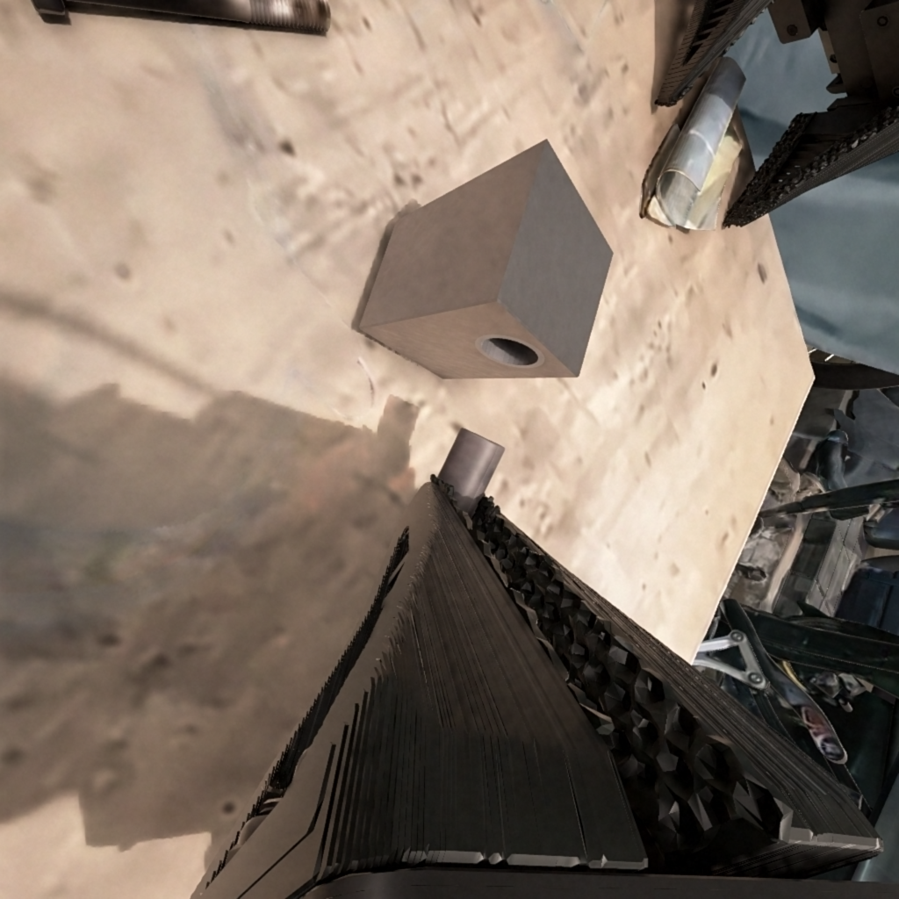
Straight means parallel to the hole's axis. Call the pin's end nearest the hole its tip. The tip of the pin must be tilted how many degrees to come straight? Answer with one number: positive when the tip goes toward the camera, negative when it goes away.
-8.6°
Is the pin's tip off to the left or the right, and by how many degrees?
The right, 8.9°
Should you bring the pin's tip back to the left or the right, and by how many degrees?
The left, 8.9°
